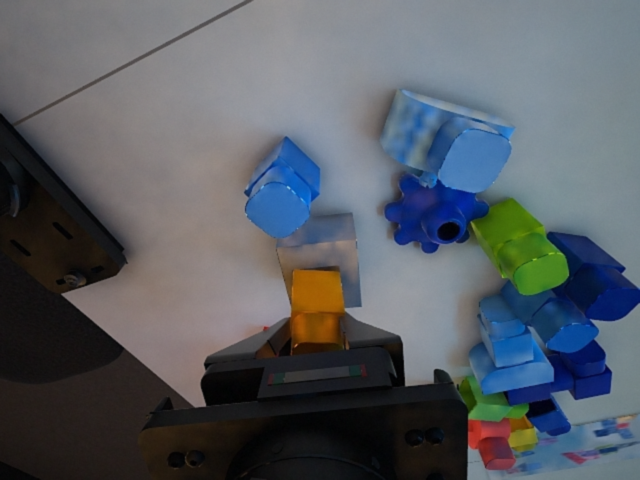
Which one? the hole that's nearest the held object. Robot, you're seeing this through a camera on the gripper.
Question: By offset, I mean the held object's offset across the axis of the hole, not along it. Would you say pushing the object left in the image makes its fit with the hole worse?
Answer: Yes
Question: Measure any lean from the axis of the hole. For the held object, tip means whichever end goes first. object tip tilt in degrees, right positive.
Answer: -2
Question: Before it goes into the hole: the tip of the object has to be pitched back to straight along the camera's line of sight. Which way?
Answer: Toward the lens
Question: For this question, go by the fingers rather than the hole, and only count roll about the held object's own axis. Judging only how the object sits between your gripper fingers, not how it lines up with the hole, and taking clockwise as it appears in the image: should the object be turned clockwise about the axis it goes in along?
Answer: No
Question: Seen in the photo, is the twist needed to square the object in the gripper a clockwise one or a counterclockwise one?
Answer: It's a counterclockwise twist.
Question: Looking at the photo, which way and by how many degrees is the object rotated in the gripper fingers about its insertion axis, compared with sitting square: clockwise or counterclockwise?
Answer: clockwise, 12°
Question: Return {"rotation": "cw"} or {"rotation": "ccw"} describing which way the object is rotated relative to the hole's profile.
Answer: {"rotation": "cw"}
